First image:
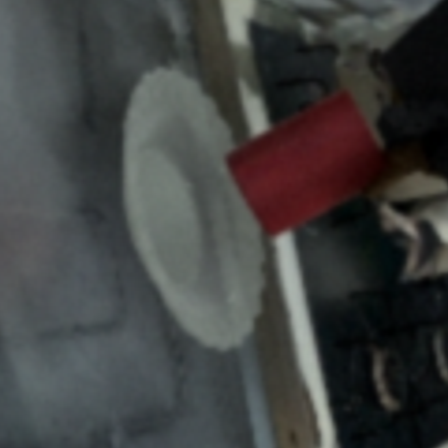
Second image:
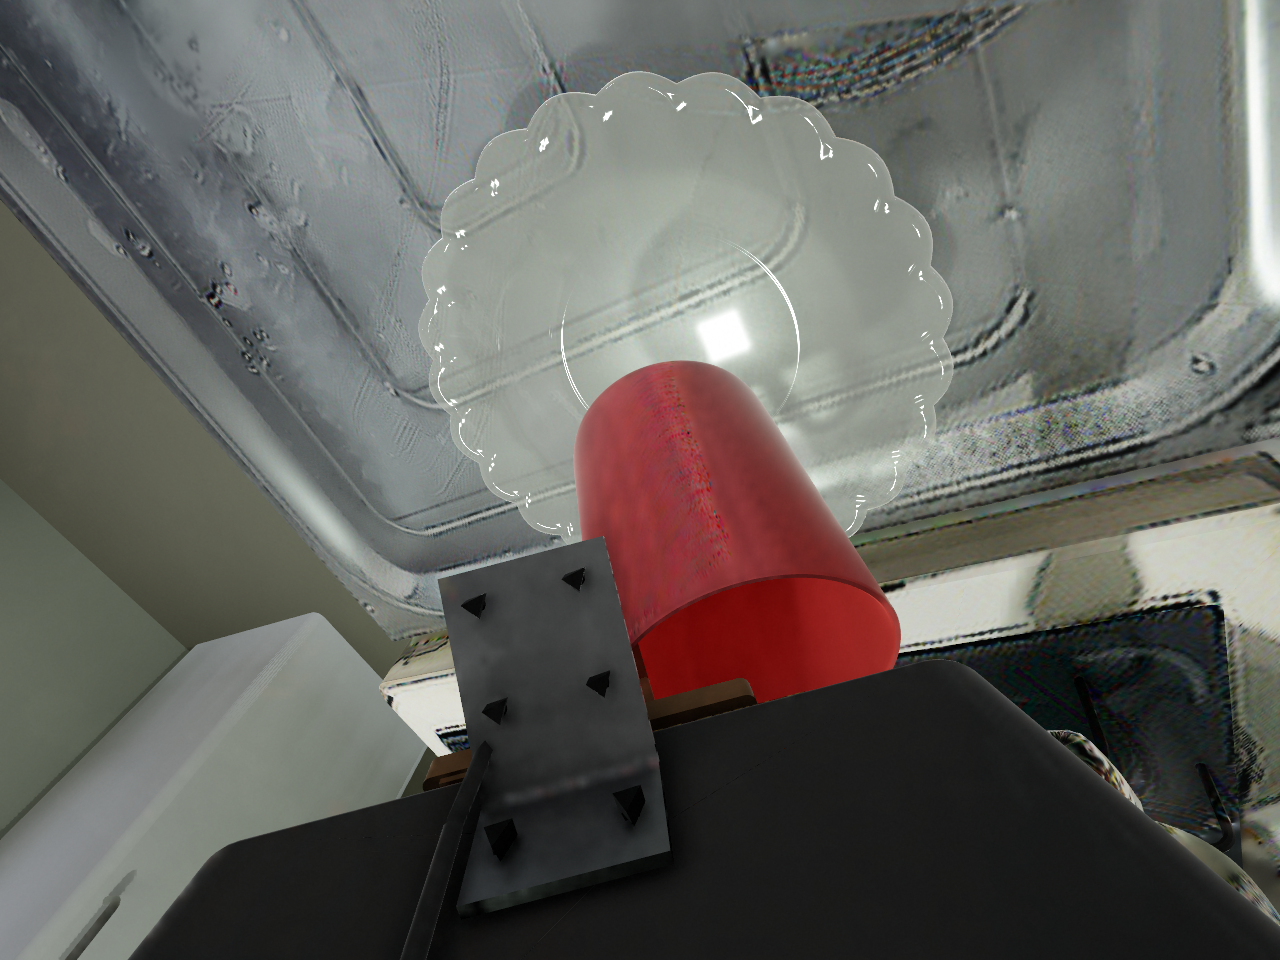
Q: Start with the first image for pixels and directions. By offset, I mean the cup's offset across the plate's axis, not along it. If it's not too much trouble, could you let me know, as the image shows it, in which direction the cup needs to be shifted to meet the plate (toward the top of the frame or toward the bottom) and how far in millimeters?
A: Toward the bottom of the frame, 1 mm

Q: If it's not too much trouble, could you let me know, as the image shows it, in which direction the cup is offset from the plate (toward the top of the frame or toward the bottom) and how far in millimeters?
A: Toward the top of the frame, 1 mm

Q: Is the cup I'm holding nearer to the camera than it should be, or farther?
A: It's farther than it should be.

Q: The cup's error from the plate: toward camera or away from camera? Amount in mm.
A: Away from camera, 12 mm.

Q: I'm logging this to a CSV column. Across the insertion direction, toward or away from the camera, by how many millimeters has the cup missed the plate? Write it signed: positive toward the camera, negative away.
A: -12

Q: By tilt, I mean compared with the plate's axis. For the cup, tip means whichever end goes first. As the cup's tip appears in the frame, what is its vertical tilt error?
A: Tip tilted down

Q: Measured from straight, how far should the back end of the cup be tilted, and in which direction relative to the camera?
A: 15°, toward the camera

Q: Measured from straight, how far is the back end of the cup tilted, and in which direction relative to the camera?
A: 15°, away from the camera

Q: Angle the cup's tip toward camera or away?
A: away
